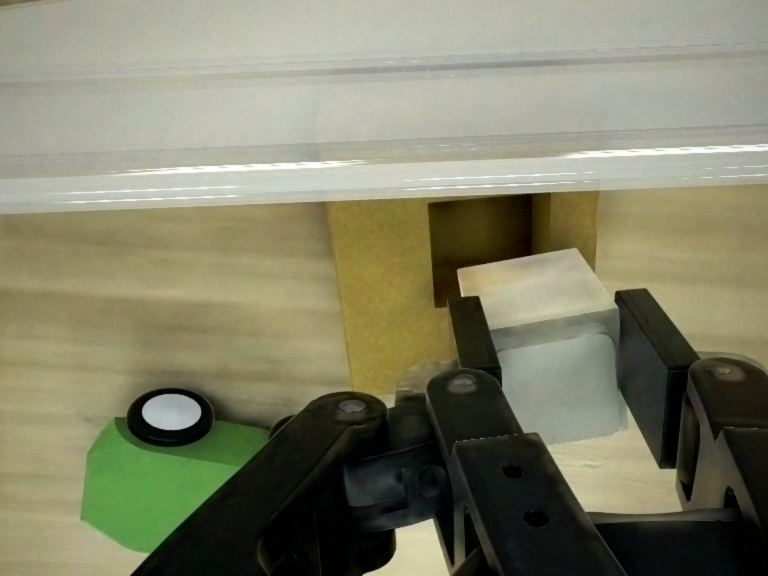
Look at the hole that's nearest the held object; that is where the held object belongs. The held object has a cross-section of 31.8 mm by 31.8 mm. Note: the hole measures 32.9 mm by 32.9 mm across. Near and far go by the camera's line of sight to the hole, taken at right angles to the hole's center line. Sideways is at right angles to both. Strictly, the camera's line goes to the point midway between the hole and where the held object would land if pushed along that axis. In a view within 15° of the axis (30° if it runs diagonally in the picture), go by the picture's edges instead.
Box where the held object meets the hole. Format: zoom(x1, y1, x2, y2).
zoom(320, 120, 700, 500)
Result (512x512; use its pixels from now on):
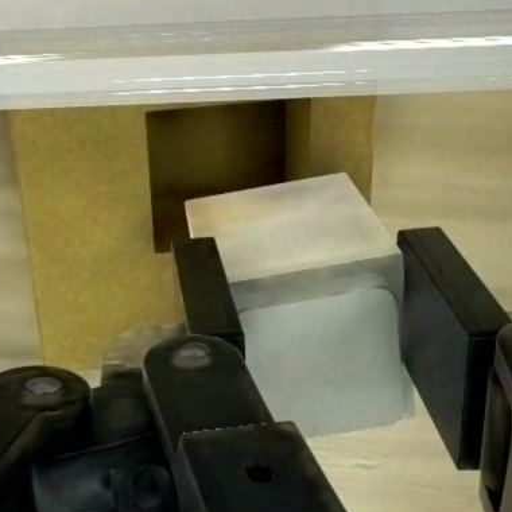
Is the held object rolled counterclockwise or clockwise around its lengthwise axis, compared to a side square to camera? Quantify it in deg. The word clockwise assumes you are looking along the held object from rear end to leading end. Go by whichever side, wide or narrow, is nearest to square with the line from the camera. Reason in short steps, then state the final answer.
Across its leading end, its midline runs from [196, 271] to [353, 244]
Square to the camera, that would run from [200, 286] to [349, 228]
So it's rolled about 13° clockwise
Answer: clockwise, 13°
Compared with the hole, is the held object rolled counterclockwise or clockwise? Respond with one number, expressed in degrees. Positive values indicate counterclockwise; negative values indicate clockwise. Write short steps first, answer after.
Across its leading end, its midline runs from [196, 271] to [353, 244]
Matched to the hole, that would run from [195, 264] to [353, 251]
So it's rolled about 6° counterclockwise
Answer: 6
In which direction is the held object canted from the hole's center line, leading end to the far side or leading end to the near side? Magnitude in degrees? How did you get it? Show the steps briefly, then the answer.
If it were straight, the held object would be seen about 33° from end-on
It's seen about 27° from end-on
Its rear end leans 33 - 27 = 6° to the near side, so its leading end points to the far side
Answer: far side, 6°
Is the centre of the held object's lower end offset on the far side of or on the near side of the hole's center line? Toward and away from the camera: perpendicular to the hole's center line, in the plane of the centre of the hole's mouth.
far side
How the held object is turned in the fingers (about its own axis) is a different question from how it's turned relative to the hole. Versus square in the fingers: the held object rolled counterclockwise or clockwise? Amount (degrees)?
counterclockwise, 7°
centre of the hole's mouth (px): [229, 178]
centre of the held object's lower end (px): [274, 258]
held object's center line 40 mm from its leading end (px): [315, 359]
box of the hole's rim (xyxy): [145, 96, 311, 253]
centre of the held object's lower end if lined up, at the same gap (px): [237, 204]
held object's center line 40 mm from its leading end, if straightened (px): [317, 380]
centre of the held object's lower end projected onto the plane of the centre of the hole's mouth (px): [264, 230]
